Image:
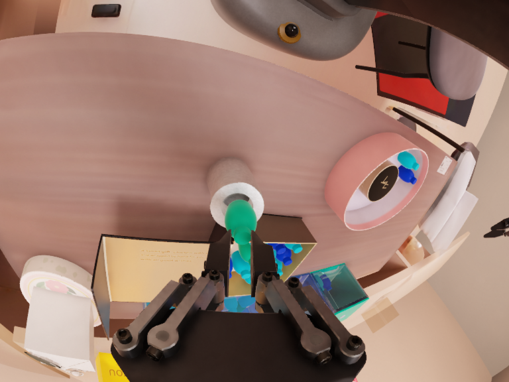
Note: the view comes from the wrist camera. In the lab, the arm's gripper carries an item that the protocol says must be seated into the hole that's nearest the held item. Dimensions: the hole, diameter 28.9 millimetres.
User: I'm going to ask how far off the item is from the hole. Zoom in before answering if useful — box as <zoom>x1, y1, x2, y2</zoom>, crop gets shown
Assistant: <zoom>210, 160, 310, 260</zoom>
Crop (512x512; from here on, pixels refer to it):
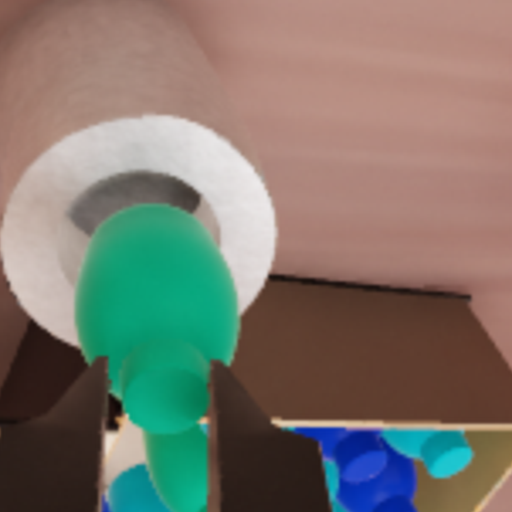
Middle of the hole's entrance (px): [138, 244]
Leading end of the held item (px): [150, 258]
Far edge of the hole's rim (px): [148, 313]
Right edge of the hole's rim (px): [221, 233]
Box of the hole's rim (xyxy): [55, 170, 221, 314]
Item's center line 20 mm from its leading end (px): [157, 322]
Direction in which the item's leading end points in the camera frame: [-0.11, -0.44, 0.89]
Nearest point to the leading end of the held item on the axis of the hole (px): [139, 245]
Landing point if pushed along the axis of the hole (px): [150, 257]
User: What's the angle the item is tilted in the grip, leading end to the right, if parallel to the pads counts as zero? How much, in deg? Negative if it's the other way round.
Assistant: -5.2
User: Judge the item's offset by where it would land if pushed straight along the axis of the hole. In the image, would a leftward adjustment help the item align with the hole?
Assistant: Yes
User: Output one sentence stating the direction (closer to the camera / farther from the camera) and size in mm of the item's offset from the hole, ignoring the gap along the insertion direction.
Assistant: The item is 3 mm farther from the camera.
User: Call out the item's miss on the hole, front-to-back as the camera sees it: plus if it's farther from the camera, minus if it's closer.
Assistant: +3 mm
